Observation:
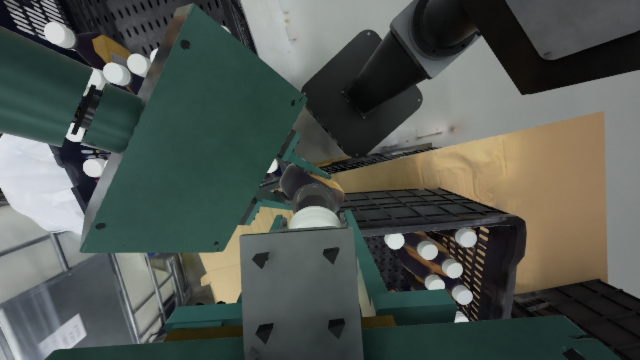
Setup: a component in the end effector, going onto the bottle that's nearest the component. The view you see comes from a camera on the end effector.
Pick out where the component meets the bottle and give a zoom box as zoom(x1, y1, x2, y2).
zoom(250, 170, 370, 290)
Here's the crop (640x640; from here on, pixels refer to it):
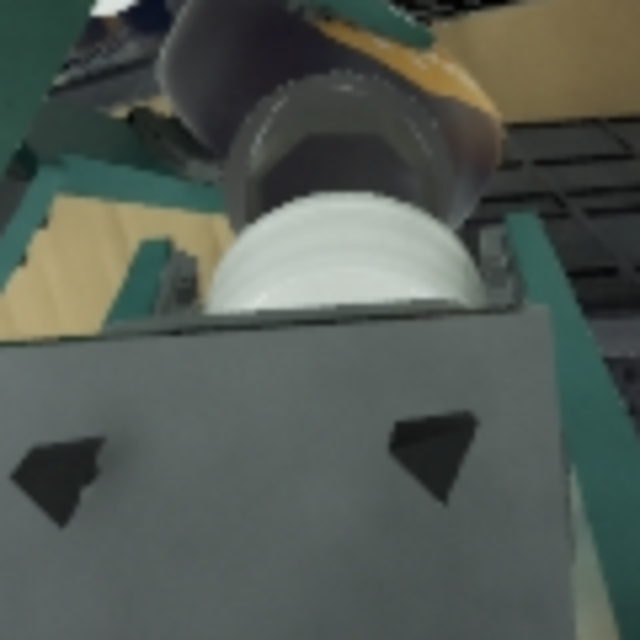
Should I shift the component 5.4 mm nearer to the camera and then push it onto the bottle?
Not yet. Swing the component's tail end 12 degrees nearer to the camera, pivoting on its leading end. Then make that move, and push it straight on.
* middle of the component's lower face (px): (346, 314)
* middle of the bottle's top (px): (342, 219)
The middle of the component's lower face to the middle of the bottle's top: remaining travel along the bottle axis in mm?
Hard to tell at this size: probably 14 to 33 mm. A closer look would help.
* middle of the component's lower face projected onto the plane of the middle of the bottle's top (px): (343, 253)
